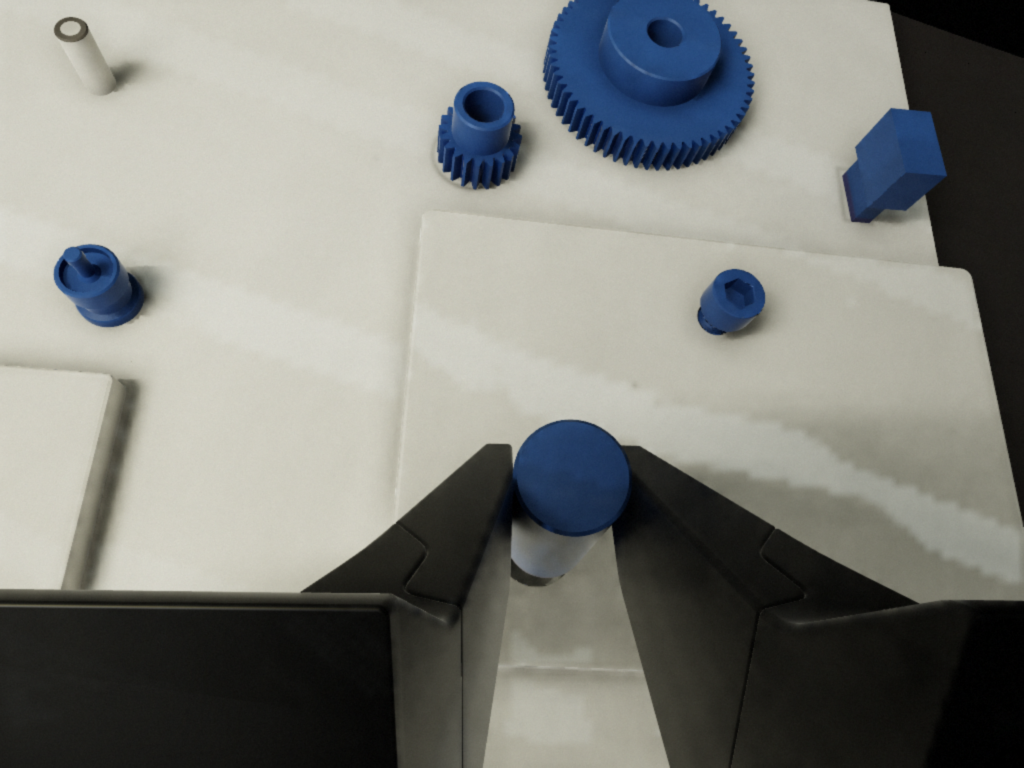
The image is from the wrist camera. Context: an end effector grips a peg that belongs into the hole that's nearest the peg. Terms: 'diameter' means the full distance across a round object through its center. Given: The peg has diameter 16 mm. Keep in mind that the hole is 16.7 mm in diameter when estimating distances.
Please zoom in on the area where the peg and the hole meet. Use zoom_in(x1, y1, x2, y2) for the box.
zoom_in(480, 420, 700, 640)
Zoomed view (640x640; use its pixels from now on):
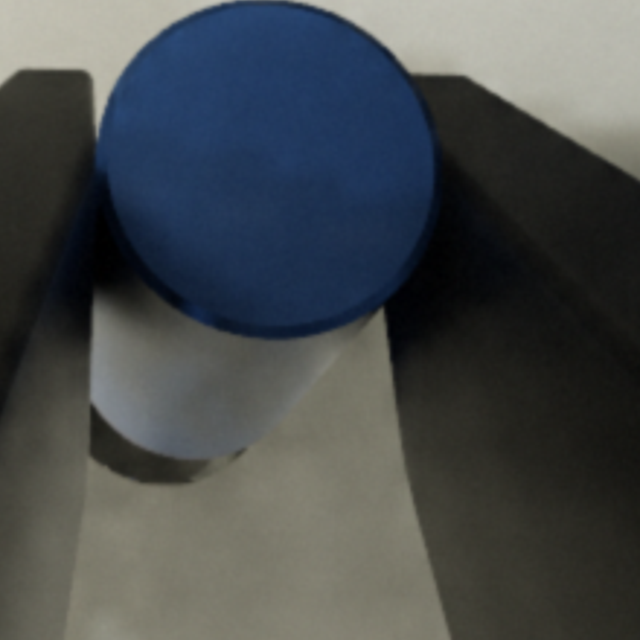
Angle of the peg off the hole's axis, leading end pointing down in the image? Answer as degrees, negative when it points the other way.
2
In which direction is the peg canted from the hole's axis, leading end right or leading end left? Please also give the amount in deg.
right, 6°
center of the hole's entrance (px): [163, 364]
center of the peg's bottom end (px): [191, 339]
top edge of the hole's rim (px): [162, 250]
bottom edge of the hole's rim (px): [165, 483]
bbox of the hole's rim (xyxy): [51, 251, 275, 482]
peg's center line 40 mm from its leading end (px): [250, 205]
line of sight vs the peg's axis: 10°
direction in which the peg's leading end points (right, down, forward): [-0.03, 0.37, 0.93]
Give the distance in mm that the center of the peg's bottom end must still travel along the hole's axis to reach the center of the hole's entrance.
Unclear from nearly end-on: probably 2 to 19 mm. A side view would help.
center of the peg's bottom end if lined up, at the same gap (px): [197, 341]
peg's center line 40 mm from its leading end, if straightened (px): [339, 231]
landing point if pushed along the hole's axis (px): [158, 362]
